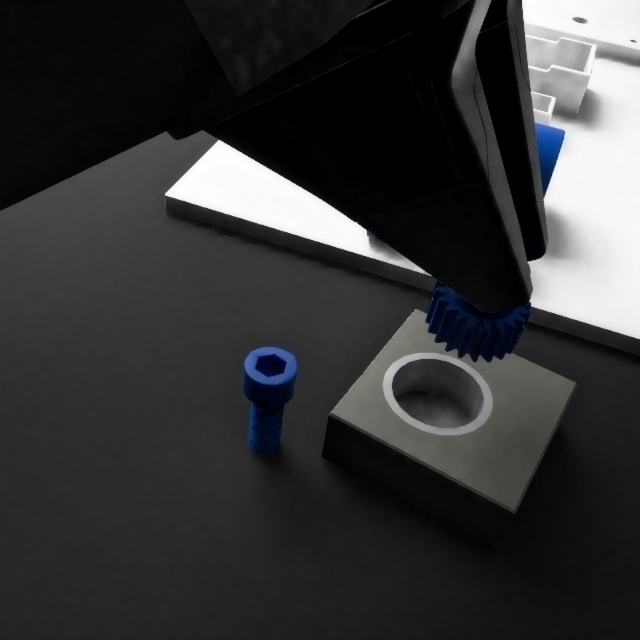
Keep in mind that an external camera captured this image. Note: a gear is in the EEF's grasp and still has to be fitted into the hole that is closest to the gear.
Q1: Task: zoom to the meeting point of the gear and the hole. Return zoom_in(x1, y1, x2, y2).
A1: zoom_in(360, 280, 560, 480)
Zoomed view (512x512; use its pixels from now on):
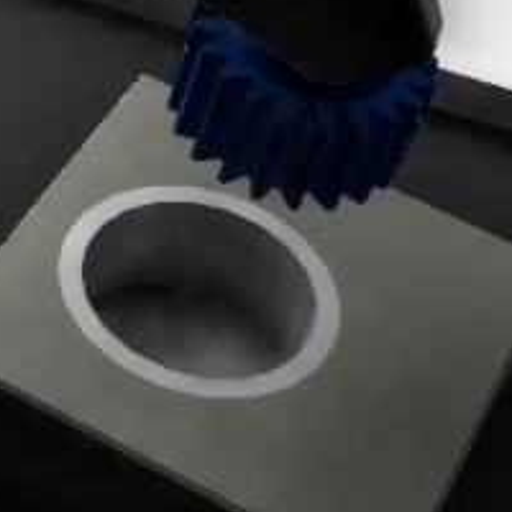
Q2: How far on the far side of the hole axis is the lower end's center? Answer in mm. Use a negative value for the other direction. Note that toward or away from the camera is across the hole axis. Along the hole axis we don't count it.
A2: 4.3
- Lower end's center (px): [284, 123]
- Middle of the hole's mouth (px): [199, 286]
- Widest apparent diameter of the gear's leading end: 244 px
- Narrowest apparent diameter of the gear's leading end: 156 px
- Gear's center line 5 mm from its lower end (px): [299, 84]
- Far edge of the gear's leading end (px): [307, 52]
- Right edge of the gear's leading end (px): [401, 163]
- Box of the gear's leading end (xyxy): [167, 43, 402, 211]
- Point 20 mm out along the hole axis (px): [245, 138]
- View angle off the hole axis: 45°
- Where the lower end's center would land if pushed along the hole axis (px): [237, 266]
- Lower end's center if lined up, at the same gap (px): [244, 142]
